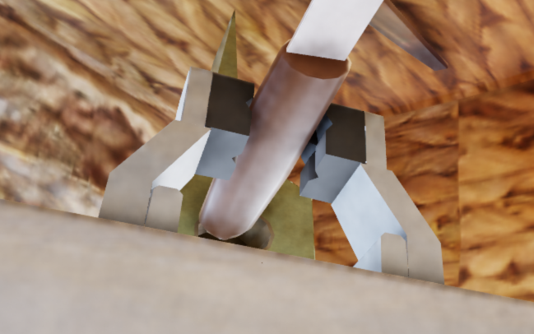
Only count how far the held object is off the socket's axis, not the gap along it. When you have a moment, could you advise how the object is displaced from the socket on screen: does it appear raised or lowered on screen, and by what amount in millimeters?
Raised, 1 mm

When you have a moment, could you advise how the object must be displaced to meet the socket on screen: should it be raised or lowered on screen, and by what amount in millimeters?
Lowered, 1 mm

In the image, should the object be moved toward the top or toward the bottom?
Bottom

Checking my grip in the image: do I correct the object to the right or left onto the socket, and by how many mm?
Right, 5 mm

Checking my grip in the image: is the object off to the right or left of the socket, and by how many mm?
Left, 5 mm

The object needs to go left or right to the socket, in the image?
Right

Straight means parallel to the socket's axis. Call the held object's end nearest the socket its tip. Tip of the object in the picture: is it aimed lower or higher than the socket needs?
lower

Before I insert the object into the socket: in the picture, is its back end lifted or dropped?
Lifted

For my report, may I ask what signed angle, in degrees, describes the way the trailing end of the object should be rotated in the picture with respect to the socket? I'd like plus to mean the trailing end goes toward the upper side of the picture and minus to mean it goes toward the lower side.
-4°
